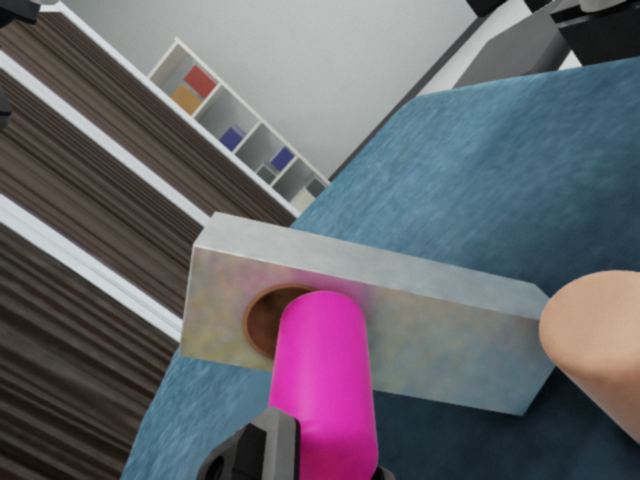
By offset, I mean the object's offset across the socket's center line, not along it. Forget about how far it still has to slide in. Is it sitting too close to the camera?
Yes
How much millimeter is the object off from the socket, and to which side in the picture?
11.7 mm to the right
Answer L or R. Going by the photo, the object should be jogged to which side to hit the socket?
L
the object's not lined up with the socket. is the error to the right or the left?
to the right
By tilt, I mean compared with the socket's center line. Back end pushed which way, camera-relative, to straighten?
Toward the camera.
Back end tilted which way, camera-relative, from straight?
Away from the camera.
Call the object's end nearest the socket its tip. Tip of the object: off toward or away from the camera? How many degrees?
Toward, 4.2°
